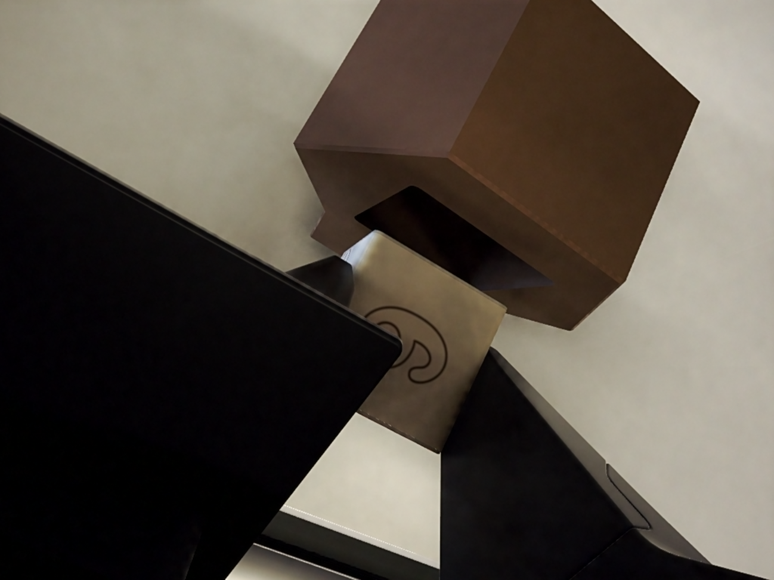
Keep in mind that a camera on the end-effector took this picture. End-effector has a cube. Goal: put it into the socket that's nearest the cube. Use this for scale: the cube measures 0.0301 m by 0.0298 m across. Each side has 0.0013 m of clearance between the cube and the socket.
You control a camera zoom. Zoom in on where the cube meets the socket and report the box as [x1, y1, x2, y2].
[260, 90, 640, 470]
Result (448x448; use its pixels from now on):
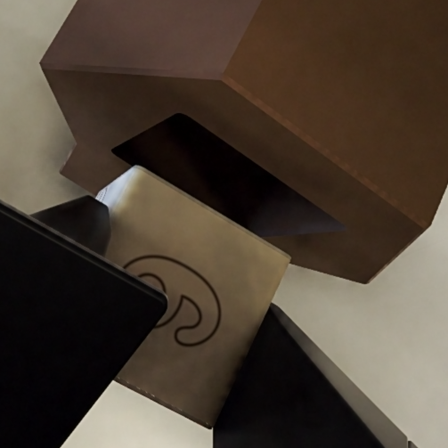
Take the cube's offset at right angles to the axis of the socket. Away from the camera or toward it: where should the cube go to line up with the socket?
Toward it
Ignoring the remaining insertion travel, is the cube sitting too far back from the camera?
Yes.
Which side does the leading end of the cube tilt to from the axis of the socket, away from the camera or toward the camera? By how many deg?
toward, 0.8 deg
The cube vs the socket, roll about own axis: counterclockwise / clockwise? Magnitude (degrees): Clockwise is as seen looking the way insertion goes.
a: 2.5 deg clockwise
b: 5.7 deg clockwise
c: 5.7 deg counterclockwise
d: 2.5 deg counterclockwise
c
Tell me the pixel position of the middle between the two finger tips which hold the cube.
(154, 271)
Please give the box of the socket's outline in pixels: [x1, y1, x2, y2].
[108, 110, 351, 238]
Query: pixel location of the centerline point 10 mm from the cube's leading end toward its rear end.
(161, 270)
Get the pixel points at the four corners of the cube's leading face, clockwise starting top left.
(98, 192), (137, 162), (295, 257), (223, 264)
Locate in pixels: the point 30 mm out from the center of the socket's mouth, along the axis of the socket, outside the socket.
(136, 348)
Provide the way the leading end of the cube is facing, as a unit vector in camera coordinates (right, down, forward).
[0.45, -0.87, 0.20]
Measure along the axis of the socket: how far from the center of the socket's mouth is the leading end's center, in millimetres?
5.7 mm
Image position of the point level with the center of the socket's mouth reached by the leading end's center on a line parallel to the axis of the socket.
(200, 194)
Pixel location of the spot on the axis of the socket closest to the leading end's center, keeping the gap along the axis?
(203, 215)
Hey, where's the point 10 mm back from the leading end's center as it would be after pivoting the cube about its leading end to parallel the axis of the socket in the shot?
(161, 270)
